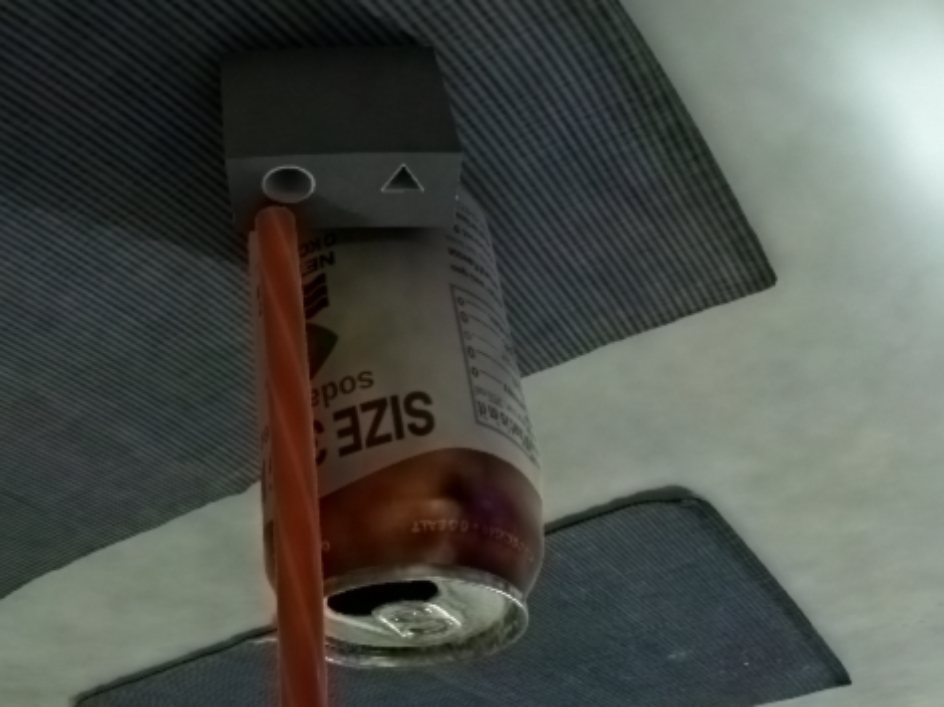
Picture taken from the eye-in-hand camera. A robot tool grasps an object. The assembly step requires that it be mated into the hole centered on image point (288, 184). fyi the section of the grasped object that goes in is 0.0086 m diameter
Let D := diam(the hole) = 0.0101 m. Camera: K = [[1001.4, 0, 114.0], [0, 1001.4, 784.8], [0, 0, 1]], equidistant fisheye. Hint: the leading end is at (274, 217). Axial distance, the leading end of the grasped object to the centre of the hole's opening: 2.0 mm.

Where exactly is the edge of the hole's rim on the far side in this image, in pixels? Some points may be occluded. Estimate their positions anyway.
(289, 201)
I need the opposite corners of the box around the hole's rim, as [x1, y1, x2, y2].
[264, 167, 312, 201]
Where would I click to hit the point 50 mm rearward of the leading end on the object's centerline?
(289, 408)
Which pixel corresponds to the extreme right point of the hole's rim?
(312, 183)
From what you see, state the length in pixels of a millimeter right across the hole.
4.7
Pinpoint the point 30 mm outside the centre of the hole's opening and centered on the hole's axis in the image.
(297, 284)
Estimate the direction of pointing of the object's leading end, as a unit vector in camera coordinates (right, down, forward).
[0.01, -0.99, 0.15]
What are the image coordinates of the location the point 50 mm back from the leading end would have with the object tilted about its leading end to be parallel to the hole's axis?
(286, 397)
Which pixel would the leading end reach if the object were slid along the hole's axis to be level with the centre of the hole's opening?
(274, 211)
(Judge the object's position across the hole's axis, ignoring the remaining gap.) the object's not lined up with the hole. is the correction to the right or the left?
to the right
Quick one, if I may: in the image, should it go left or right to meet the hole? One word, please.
right
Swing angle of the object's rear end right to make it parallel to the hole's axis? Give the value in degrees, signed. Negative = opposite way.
0
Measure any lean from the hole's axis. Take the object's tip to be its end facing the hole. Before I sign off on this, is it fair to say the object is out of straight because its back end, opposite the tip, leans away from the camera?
Yes
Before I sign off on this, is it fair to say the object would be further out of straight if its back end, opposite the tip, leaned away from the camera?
Yes
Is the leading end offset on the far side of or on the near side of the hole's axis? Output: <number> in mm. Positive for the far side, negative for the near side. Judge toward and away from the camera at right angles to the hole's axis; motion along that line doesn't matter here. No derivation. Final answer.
8.3
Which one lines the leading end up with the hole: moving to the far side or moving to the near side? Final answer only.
Near side
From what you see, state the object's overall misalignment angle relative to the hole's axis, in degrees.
5°
